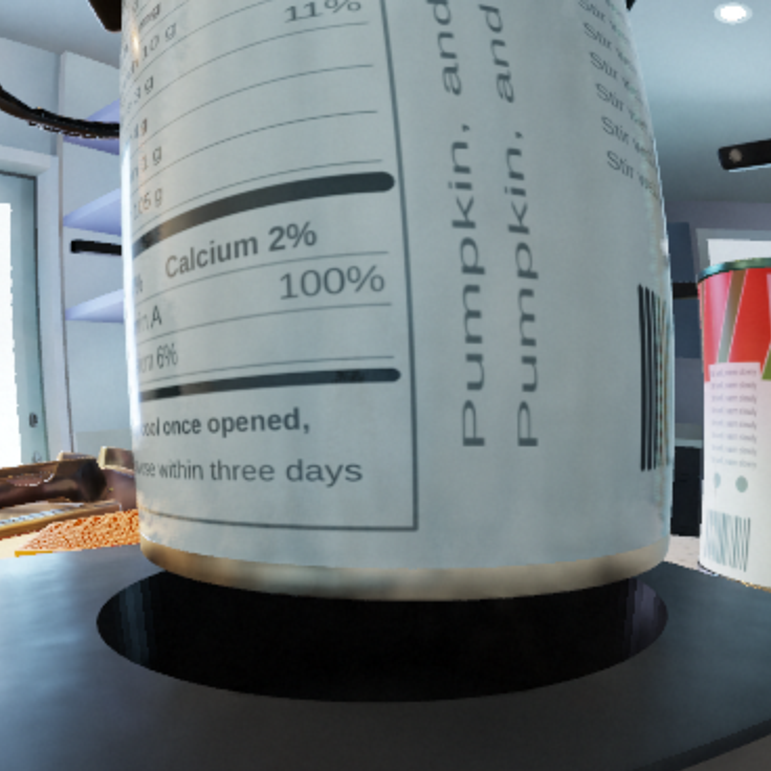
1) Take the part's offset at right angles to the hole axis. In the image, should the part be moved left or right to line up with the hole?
Left
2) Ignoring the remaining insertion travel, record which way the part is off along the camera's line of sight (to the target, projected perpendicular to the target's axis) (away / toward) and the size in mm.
Away, 7.7 mm
